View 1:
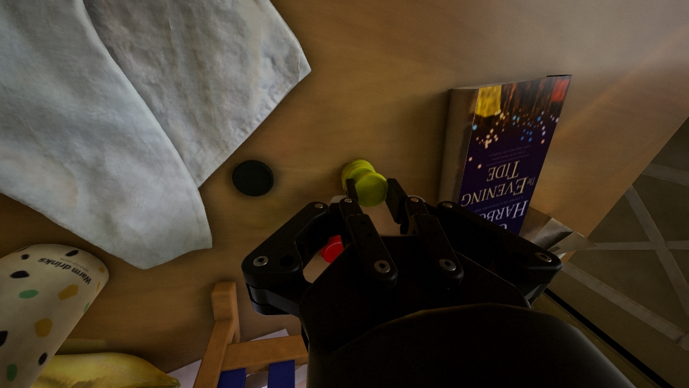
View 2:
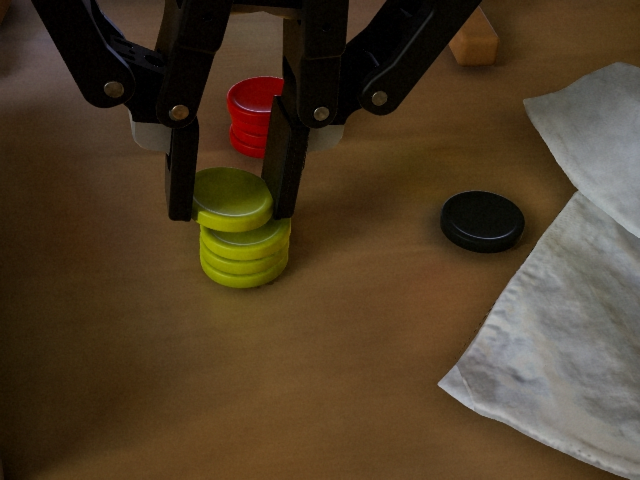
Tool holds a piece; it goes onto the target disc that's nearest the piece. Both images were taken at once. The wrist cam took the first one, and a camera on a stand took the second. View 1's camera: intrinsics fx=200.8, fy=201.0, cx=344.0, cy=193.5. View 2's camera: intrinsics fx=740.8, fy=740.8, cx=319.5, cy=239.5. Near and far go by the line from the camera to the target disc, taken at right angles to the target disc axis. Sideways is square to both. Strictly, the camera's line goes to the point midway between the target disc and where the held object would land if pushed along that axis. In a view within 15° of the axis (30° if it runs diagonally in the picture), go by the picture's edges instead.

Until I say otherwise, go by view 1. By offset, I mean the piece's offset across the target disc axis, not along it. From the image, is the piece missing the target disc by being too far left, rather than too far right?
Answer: No
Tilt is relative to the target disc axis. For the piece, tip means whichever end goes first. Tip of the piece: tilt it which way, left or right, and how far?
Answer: 9.1° to the left
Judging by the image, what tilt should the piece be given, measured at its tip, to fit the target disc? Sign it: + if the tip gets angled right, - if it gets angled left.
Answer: -9.1°
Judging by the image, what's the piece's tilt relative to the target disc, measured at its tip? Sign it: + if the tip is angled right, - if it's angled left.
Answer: 9.1°
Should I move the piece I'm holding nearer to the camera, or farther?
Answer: I should move it nearer.
